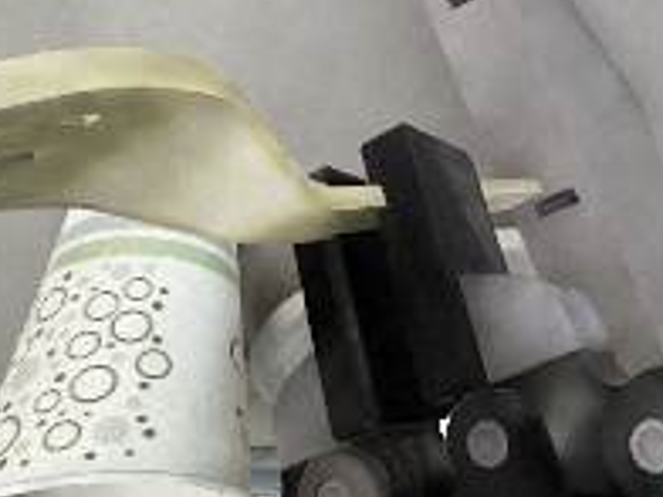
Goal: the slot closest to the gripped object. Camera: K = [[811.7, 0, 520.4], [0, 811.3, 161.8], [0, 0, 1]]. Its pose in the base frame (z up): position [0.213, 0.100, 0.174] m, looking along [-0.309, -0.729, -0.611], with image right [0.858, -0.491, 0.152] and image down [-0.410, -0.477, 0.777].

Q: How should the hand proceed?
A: Twist the gripped object 3° clockwise, as seen from its back end. Shift the gripped object 3.0 mm toward the bottom of the picture and 3.9 mm toward the viewer. Then slide it straight in.
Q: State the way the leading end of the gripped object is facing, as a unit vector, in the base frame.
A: [-0.03, -0.85, -0.53]
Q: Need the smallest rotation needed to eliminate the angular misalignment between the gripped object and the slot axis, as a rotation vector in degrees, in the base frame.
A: [0, -1, 1]
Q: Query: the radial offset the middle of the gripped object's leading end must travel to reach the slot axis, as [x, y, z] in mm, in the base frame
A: [2.9, -2.1, 3.3]
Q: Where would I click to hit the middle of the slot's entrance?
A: [555, 202]
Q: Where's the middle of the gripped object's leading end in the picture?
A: [521, 194]
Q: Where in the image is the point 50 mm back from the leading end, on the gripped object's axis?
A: [427, 203]
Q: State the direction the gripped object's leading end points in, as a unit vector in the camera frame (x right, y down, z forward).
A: [0.31, 0.01, 0.95]
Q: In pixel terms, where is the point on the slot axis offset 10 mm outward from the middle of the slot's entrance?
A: [542, 204]
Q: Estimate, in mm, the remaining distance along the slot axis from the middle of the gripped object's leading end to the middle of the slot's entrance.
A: Unclear from this far: about 0 to 16 mm. A closer look would help.
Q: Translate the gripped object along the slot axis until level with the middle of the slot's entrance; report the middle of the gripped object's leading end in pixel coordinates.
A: [538, 192]
